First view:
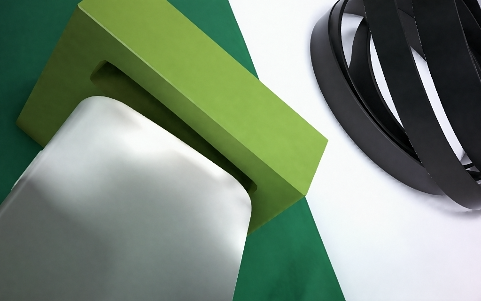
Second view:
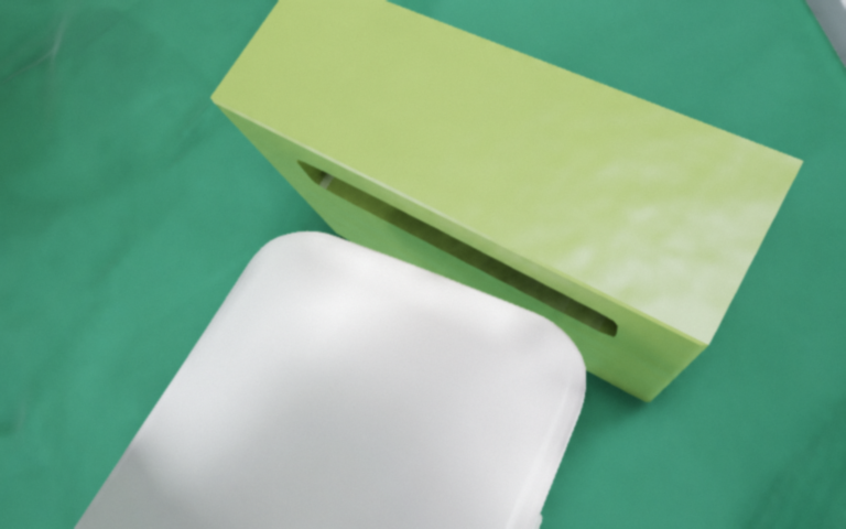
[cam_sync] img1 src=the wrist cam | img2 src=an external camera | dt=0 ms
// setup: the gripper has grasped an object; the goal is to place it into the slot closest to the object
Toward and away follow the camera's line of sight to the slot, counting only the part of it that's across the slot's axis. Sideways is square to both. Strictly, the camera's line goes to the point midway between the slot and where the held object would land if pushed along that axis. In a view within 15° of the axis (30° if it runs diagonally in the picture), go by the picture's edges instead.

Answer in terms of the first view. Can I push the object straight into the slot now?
Not yet. Swing the object's tail end 8° left and 10° away from the camera, pivoting on its leading end. Move the object 2 mm left and 3 mm away from the camera. Then push it straight in.
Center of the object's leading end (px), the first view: (172, 146)
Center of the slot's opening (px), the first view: (175, 133)
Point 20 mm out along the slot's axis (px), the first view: (151, 164)
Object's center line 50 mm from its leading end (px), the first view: (132, 238)
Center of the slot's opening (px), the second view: (445, 243)
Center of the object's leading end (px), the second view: (430, 278)
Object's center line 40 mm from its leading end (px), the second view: (335, 458)
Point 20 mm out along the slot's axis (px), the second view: (396, 323)
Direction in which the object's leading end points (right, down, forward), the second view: [0.44, -0.82, 0.37]
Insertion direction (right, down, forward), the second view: [0.51, -0.84, 0.16]
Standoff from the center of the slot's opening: 9 mm
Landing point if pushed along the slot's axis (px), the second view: (451, 243)
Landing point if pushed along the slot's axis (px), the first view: (182, 133)

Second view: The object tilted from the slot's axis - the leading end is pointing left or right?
Left
